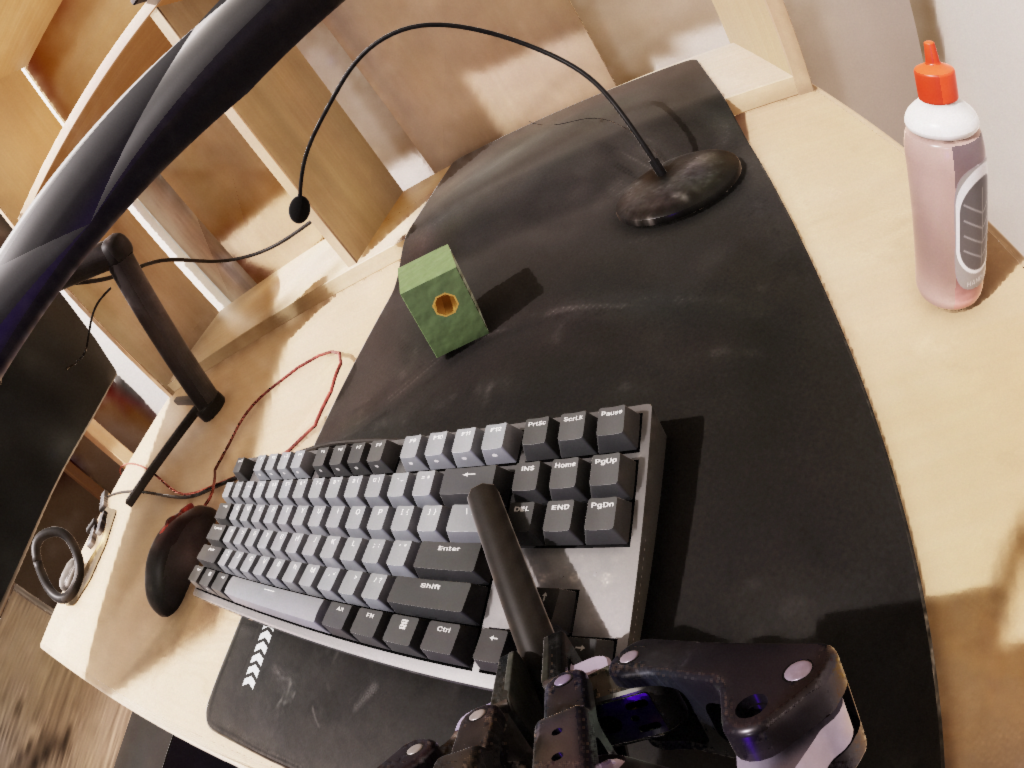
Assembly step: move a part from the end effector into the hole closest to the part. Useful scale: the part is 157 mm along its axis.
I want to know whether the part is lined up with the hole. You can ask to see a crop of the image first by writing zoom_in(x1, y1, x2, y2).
zoom_in(280, 220, 660, 600)
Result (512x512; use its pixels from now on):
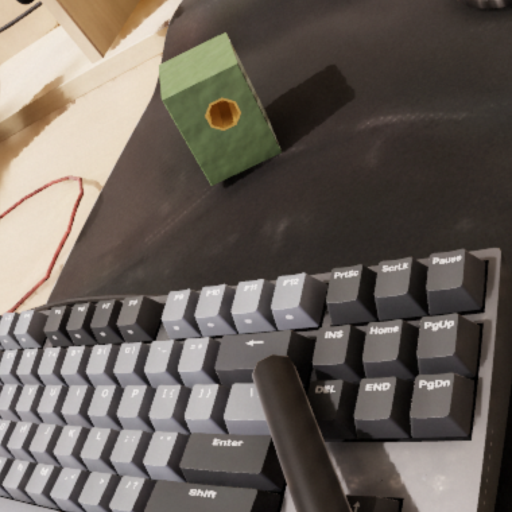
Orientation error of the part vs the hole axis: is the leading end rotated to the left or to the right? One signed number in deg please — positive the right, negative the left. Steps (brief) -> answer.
Leading end at (272, 367)
50 mm back along its center line: (314, 486)
If it were straight, that would be at (305, 488)
The difference has a component of 10.1 px to the right
At about 3.49 px/mm, that's 10.1 / 3.49 = 2.9 mm
Its rear end leans asin(2.9 / 50) = 3° that way, so its leading end points to the left
Final answer: -3
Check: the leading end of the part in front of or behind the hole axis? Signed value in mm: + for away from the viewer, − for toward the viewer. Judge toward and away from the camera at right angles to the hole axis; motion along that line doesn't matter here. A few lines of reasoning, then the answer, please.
Leading end at (272, 367), hole at (223, 114)
Gap along the axis ≈ 185.6 mm
Pushed straight in, it lands at (212, 124)
Its miss has a component of 7.2 px away from the viewer
Scale that way ≈ 1.63 px/mm
Offset = 7.2 / 1.63 = 4.4 mm
Final answer: +4.4
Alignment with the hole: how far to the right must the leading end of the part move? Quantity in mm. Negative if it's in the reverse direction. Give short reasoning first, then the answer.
Leading end at (272, 367), hole at (223, 114)
Gap along the axis ≈ 185.6 mm
Pushed straight in, it lands at (212, 124)
Its miss has a component of 13.3 px to the left
Scale that way ≈ 1.82 px/mm
Offset = 13.3 / 1.82 = 7.3 mm
Final answer: +7.3
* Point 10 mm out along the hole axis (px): (225, 122)
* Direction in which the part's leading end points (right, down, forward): [-0.28, -0.54, 0.79]
